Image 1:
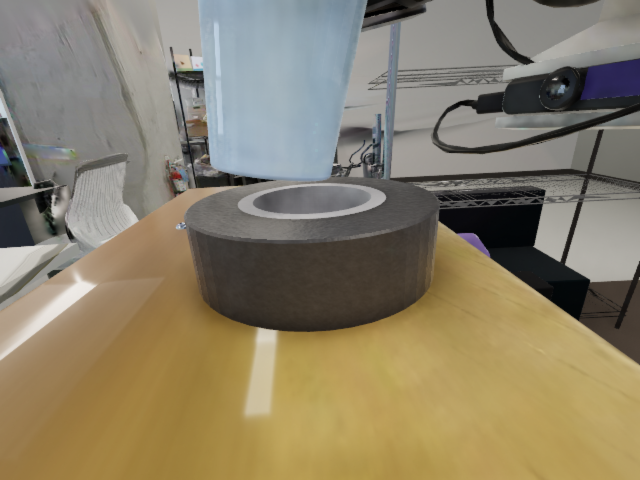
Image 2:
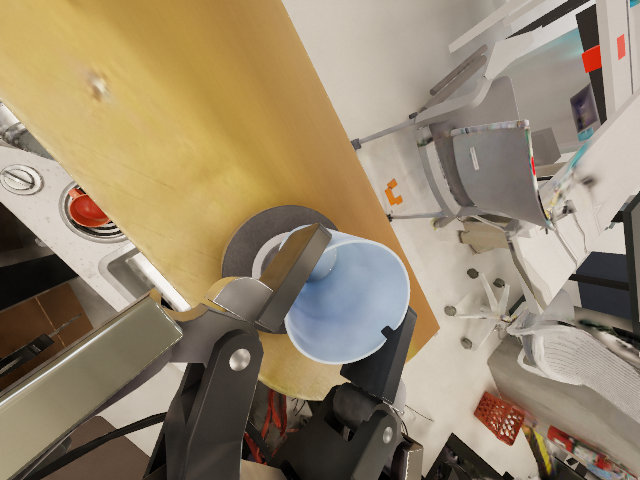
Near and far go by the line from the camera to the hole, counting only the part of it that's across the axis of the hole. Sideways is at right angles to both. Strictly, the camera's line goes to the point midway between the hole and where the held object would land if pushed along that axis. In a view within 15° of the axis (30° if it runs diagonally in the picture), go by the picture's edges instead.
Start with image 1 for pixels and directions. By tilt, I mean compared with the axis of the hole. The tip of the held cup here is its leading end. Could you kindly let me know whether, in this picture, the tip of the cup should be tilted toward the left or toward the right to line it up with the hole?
The tip should be tilted toward the right.

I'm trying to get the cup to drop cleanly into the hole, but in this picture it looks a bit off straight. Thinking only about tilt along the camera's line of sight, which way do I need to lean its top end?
Toward the camera

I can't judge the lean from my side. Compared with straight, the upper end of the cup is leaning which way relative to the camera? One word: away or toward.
away

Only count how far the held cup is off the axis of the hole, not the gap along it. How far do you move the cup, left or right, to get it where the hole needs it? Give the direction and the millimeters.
13 mm right

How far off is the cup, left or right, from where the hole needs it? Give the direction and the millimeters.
13 mm left

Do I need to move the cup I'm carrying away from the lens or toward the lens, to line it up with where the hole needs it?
I need to move it away from the lens.

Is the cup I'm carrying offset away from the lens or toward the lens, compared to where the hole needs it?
It's offset toward the lens.
